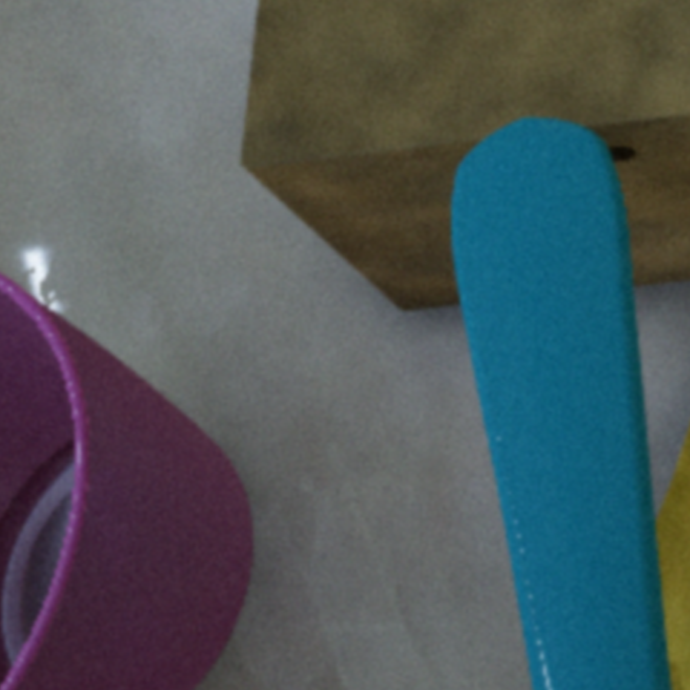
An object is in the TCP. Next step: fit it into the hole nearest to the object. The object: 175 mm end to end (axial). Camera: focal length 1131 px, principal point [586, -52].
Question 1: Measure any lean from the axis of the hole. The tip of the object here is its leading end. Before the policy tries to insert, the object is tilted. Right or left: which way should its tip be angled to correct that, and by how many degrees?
Right, 4.9 degrees
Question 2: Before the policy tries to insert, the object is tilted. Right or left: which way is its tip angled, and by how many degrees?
Left, 4.9 degrees
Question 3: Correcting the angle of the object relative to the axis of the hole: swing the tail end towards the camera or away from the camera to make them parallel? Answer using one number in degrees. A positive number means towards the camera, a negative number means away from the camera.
-13.5
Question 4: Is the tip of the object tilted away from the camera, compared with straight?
Yes
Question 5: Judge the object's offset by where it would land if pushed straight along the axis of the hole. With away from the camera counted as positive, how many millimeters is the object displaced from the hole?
-16.9 mm
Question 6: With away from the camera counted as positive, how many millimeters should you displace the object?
16.9 mm
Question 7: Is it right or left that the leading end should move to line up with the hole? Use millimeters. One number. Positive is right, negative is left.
4.6
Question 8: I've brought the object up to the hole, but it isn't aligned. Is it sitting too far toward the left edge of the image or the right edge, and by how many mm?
The left edge, 4.6 mm
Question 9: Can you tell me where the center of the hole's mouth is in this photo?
[557, 160]
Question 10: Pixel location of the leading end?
[525, 126]
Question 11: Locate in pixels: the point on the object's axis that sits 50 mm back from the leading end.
[575, 484]
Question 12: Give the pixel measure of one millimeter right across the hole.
6.4
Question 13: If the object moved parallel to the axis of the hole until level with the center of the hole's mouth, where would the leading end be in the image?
[525, 116]
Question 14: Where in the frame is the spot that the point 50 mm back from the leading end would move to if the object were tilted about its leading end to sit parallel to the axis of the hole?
[539, 515]
